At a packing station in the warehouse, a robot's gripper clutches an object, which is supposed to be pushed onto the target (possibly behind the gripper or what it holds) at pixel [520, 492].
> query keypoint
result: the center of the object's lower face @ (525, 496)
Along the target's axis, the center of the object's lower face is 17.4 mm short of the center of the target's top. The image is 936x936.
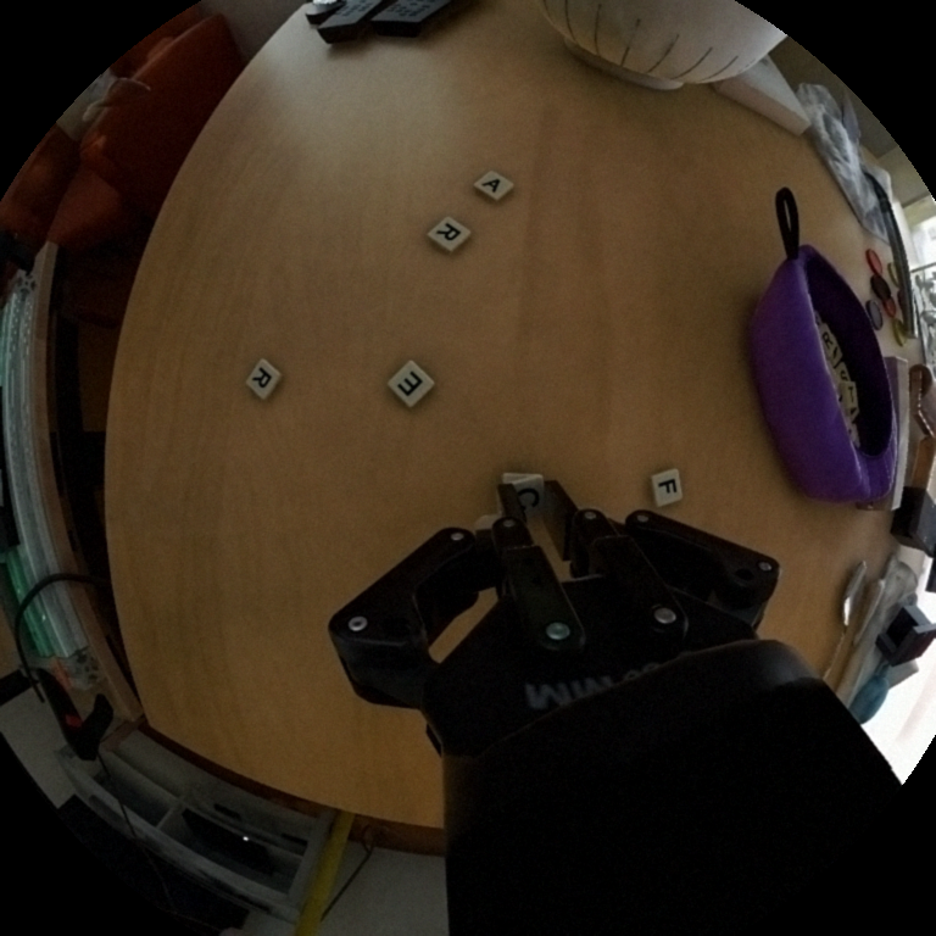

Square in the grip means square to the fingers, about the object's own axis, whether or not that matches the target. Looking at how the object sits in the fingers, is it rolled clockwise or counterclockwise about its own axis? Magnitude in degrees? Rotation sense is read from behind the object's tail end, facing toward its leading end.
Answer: counterclockwise, 11 deg
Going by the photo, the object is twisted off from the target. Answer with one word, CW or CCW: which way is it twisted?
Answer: CCW
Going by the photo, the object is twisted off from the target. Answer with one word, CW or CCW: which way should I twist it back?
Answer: CW
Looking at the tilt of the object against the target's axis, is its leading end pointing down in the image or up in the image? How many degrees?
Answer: Can't tell exactly from this view: somewhere between 30 deg up and 6 deg down. A closer look or another angle would help.
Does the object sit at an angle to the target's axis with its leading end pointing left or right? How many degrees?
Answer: Hard to tell from this view: somewhere between 10 deg left and 26 deg right. I'd look again from closer, or from another side.
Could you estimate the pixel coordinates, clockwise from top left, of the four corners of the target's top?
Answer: (503, 473), (539, 474), (537, 510), (501, 509)
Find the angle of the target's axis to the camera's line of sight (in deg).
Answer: 10 deg
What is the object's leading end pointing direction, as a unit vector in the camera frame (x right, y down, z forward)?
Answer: [-0.04, -0.25, 0.97]
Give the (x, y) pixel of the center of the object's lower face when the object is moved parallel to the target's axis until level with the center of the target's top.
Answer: (520, 492)
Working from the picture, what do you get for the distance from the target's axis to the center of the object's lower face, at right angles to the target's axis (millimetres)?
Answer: 0 mm
